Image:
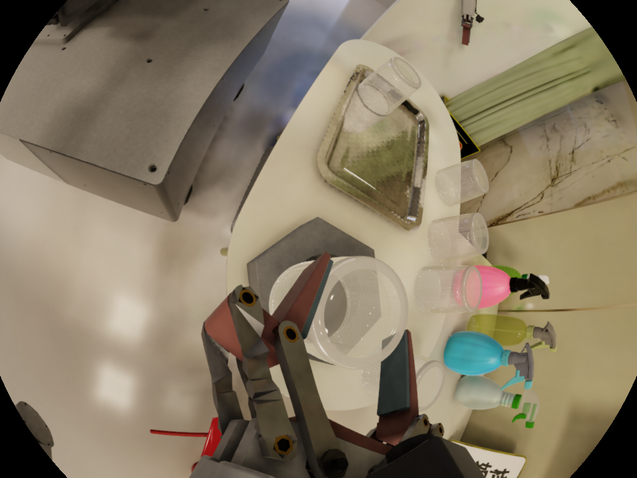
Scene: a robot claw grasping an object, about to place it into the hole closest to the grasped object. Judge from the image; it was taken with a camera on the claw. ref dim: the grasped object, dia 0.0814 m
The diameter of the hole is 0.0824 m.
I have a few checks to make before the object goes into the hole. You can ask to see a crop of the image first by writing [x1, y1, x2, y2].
[180, 170, 410, 400]
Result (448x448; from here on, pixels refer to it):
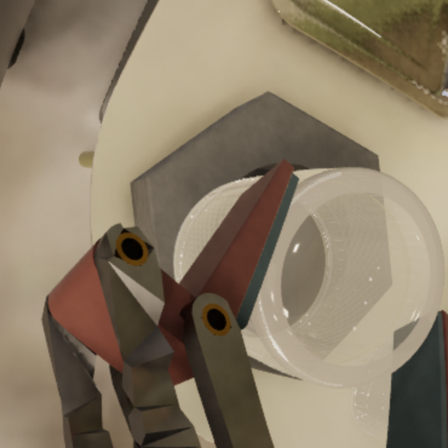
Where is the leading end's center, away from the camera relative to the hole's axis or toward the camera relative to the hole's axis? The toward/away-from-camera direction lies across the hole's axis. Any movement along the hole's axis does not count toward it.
toward
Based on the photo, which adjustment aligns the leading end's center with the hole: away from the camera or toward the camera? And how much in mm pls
away, 20 mm
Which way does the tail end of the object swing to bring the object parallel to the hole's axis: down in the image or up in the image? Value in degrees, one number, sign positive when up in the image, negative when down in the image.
-1
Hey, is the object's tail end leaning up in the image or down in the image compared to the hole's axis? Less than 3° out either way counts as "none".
none
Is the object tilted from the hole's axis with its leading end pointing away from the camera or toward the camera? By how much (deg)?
away, 6°
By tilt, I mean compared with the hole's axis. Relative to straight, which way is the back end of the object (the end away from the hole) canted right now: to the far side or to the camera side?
Camera side
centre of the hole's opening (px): (287, 241)
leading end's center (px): (256, 262)
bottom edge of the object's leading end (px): (243, 345)
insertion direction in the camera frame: [-0.45, 0.15, 0.88]
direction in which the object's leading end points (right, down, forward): [-0.37, 0.19, 0.91]
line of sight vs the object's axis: 20°
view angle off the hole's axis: 29°
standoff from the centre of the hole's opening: 11 mm
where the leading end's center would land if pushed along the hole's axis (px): (247, 260)
